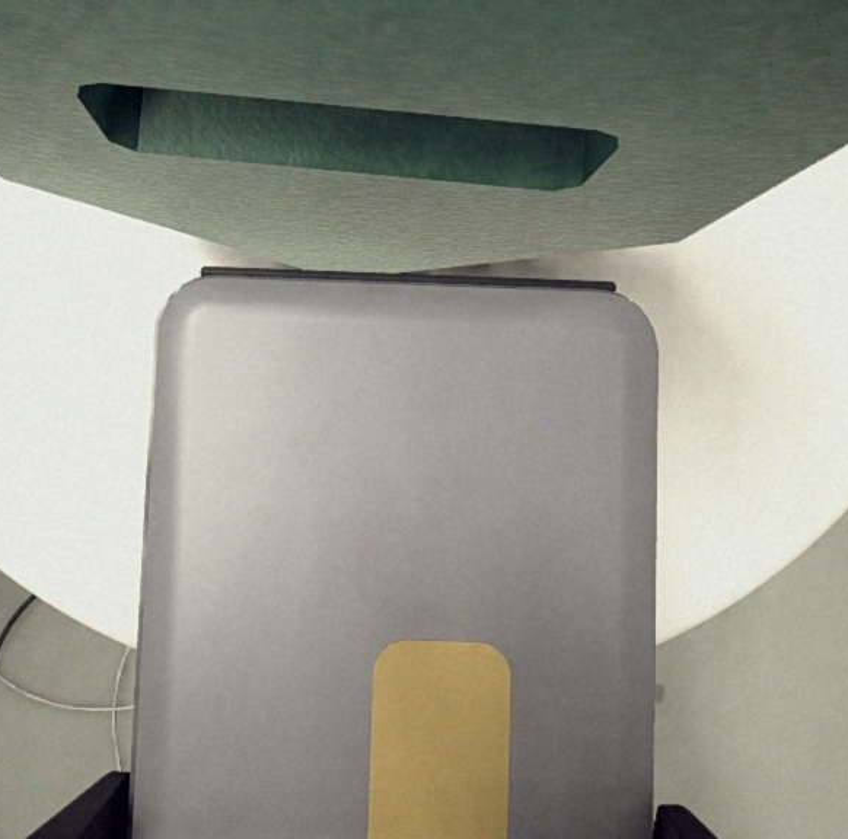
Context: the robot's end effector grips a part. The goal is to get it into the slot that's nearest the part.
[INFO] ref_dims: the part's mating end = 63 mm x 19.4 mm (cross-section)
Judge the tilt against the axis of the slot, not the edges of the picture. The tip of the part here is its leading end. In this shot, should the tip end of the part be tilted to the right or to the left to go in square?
It should be tilted to the right.
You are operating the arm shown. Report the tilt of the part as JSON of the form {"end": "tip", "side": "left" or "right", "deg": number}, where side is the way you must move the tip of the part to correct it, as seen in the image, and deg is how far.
{"end": "tip", "side": "right", "deg": 3}
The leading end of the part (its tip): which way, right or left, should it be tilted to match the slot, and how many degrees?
Right, 3°
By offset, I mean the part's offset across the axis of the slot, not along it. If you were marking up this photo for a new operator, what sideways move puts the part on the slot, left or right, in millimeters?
Left, 9.2 mm
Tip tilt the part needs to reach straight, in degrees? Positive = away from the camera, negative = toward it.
-2°
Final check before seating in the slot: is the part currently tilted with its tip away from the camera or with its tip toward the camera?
It is tilted with its tip 2° away from the camera.
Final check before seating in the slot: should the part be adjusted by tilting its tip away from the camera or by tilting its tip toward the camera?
It should be adjusted by tilting its tip 2° toward the camera.
